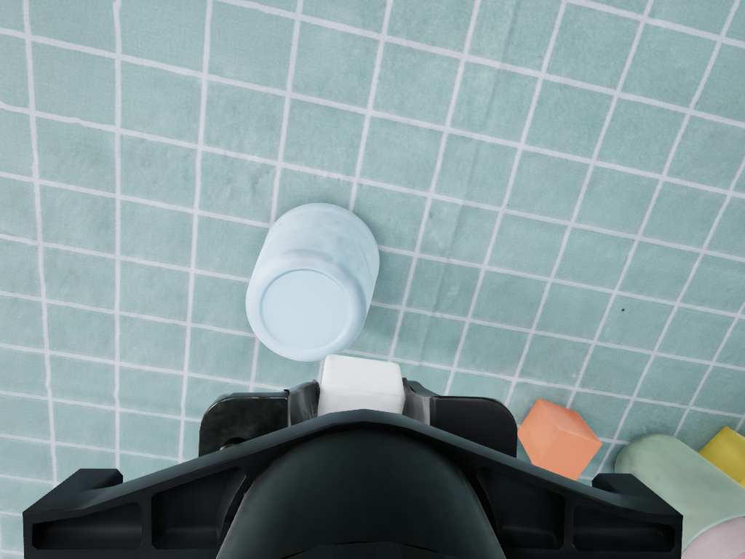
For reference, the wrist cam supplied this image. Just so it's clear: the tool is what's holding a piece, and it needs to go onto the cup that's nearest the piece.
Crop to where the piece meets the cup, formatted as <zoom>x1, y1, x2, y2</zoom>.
<zoom>200, 169, 590, 559</zoom>
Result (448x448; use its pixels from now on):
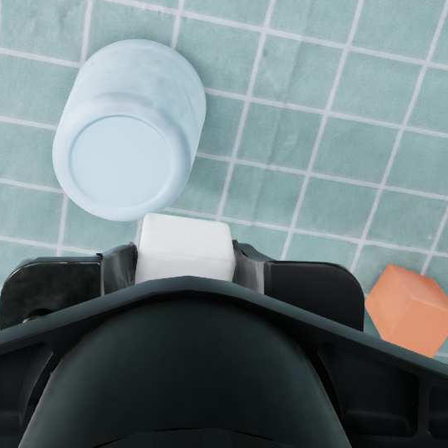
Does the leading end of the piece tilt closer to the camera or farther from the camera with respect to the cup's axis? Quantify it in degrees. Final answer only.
0°
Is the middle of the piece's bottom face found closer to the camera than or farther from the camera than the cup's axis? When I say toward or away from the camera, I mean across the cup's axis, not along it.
farther
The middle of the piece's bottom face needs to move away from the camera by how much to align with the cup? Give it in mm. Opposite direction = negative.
-29
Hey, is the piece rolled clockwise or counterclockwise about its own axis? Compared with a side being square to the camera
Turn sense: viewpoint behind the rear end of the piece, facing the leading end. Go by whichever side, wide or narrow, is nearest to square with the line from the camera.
clockwise
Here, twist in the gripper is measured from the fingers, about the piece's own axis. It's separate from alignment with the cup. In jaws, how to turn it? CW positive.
-8°
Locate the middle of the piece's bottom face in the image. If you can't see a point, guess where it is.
(181, 252)
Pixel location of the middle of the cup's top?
(121, 163)
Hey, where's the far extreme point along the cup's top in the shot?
(114, 221)
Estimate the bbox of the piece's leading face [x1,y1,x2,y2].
[135, 210, 229, 292]
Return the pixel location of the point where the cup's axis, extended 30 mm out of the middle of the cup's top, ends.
(110, 198)
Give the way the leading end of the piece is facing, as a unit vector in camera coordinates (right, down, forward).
[-0.03, -0.33, 0.94]
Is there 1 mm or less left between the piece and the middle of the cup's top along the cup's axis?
no
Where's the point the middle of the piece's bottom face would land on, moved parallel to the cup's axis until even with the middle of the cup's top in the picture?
(181, 232)
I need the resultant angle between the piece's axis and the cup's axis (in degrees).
0
